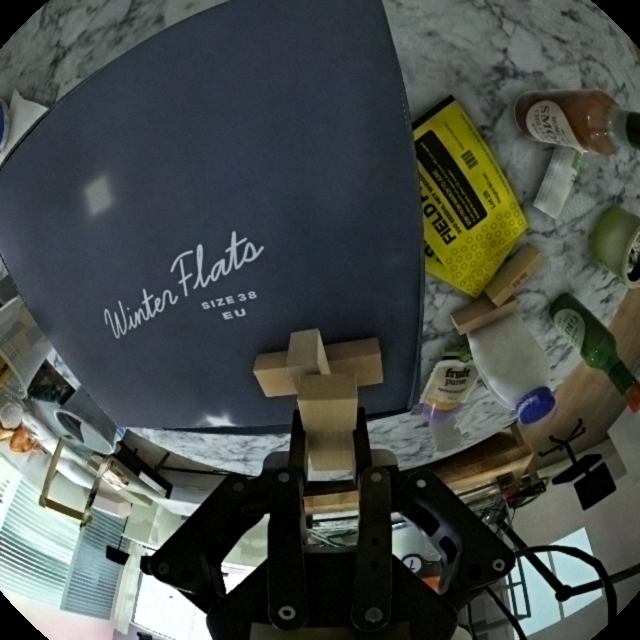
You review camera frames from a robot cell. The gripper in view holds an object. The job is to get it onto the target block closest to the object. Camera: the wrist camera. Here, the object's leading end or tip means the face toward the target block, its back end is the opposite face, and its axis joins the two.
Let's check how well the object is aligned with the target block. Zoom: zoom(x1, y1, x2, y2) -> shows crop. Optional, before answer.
zoom(260, 320, 410, 470)
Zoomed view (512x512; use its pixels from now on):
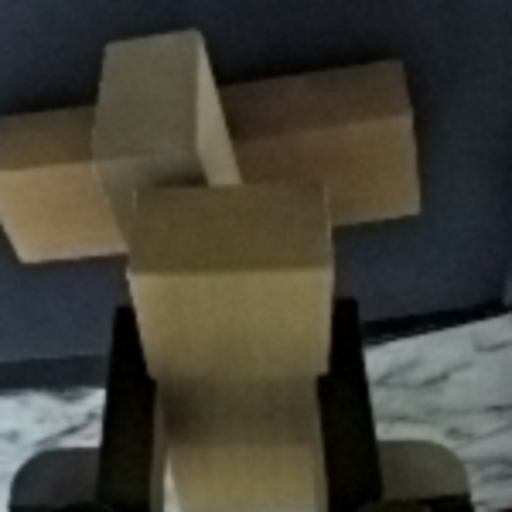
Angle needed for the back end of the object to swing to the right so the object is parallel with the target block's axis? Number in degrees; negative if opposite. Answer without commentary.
0
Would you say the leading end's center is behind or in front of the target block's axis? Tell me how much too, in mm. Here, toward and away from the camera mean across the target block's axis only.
behind, 4.4 mm
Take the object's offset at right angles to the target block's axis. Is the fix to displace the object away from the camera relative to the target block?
No
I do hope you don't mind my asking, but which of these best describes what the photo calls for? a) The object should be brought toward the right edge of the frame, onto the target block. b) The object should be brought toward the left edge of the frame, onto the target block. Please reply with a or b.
b
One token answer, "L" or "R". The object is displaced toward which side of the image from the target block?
R
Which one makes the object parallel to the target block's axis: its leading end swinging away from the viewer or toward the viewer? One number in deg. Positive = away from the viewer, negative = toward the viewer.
1
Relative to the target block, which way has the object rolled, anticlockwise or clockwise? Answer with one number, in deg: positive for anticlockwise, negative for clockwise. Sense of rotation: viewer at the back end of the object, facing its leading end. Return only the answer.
-8
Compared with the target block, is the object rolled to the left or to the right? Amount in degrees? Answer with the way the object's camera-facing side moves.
right, 8°
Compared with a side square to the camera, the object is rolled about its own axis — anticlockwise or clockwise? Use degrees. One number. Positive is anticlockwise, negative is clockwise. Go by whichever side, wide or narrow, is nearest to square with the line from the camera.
2
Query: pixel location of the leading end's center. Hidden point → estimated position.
(240, 340)
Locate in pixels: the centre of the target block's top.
(202, 318)
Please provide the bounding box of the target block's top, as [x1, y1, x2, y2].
[97, 151, 280, 432]
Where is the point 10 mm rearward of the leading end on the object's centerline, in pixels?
(241, 393)
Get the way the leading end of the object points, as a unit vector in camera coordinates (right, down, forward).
[0.01, -0.60, 0.80]
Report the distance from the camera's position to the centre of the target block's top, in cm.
15.7 cm
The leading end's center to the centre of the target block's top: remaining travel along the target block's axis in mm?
1.1 mm
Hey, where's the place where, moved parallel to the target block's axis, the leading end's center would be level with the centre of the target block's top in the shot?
(240, 334)
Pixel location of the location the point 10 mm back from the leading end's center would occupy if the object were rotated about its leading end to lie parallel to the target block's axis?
(241, 393)
